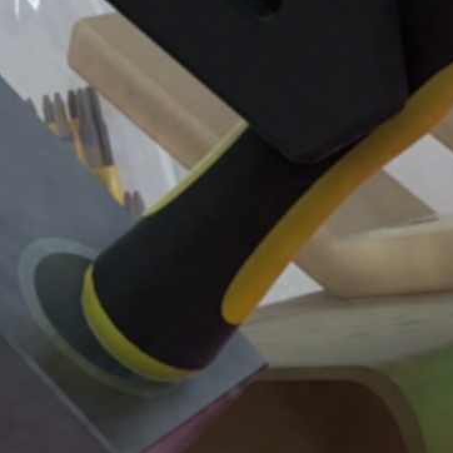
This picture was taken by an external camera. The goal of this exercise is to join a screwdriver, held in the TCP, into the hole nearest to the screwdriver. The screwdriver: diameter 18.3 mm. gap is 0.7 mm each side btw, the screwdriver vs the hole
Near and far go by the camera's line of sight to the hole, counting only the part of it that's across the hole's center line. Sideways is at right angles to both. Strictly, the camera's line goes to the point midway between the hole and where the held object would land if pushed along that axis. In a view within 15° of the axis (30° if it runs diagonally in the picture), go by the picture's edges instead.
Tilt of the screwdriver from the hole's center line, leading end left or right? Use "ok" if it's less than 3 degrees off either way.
ok
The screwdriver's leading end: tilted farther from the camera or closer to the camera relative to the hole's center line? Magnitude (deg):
Farther, 3.3 degrees
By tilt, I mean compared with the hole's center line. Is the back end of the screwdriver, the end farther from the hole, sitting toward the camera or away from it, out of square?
Toward the camera
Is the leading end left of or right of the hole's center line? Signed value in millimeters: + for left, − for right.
-4
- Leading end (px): (131, 335)
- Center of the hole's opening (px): (102, 316)
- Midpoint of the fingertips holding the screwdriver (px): (398, 123)
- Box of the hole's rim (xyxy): [33, 251, 169, 382]
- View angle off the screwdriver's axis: 56.3 degrees
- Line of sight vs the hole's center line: 59.5 degrees
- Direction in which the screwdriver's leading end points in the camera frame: [-0.57, 0.57, 0.59]
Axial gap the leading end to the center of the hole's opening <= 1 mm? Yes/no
Yes
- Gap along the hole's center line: 0 mm
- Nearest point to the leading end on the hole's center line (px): (104, 314)
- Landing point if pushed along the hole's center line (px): (129, 337)
